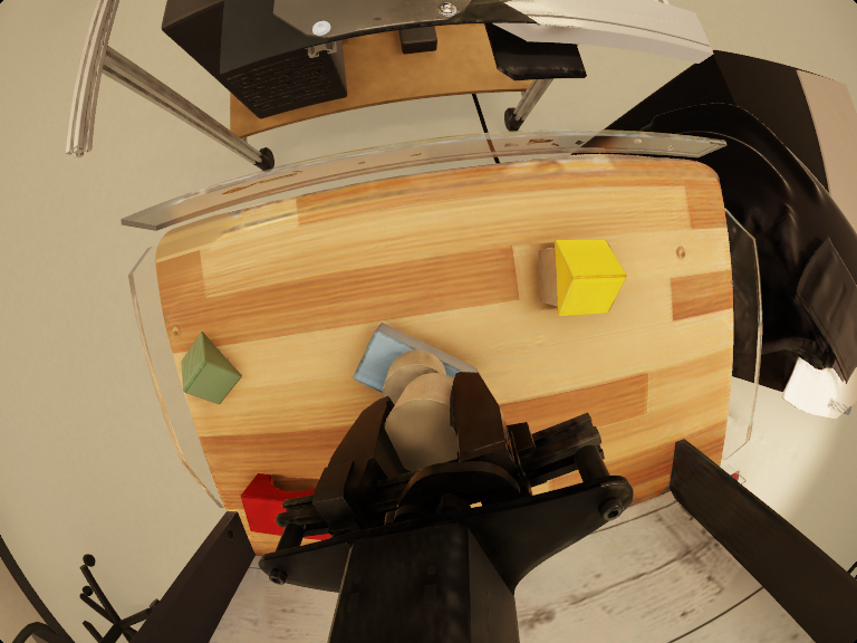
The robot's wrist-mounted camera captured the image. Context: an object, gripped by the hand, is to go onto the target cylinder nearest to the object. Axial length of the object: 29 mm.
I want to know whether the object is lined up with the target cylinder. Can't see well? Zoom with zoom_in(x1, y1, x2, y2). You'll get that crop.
zoom_in(330, 280, 530, 480)
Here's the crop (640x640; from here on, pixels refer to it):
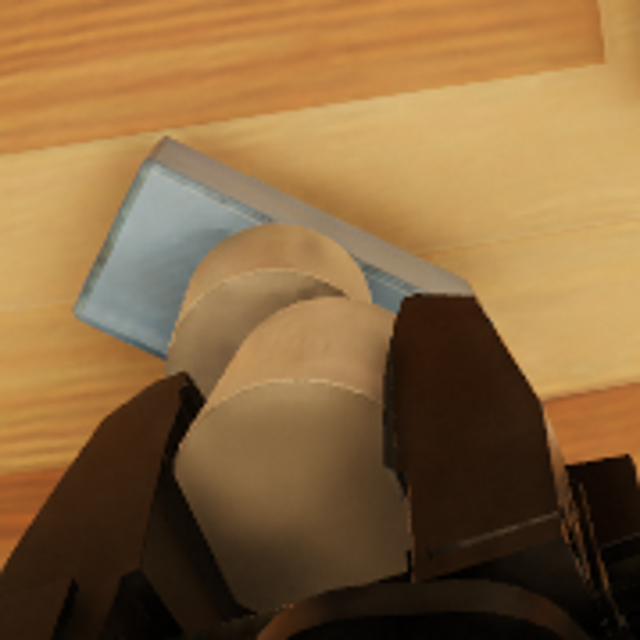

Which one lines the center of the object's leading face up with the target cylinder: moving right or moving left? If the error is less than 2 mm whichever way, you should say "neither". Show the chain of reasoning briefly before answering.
Leading end at [338, 404], target cylinder at [276, 377]
Gap along the axis ≈ 5.6 mm
Pushed straight on, it lands at [336, 389]
Its miss has a component of 60.2 px right
Scale that way ≈ 7.8 px/mm
Offset = 60.2 / 7.8 = 7.7 mm
Final answer: left

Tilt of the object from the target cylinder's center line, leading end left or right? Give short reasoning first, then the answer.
Leading end at [338, 404]
20 mm back along its center line: [316, 471]
If it were straight, that would be at [346, 469]
The difference has a component of 29.3 px left
At about 9.26 px/mm, that's 29.3 / 9.26 = 3.2 mm
Its tail end leans asin(3.2 / 20) = 9° that way, so its leading end points right
Final answer: right

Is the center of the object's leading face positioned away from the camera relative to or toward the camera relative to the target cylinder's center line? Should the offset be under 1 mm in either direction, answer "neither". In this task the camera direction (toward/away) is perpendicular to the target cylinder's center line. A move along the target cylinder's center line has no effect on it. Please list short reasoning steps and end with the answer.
Leading end at [338, 404], target cylinder at [276, 377]
Gap along the axis ≈ 5.6 mm
Pushed straight on, it lands at [336, 389]
Its miss has a component of 15.0 px away from the camera
Scale that way ≈ 7.29 px/mm
Offset = 15.0 / 7.29 = 2.1 mm
Final answer: away
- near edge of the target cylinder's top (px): [270, 268]
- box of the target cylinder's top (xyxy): [165, 269, 387, 478]
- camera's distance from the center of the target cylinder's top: 15.2 cm
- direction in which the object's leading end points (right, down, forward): [0.14, -0.14, 0.98]
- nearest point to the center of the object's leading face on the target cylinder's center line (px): [275, 392]
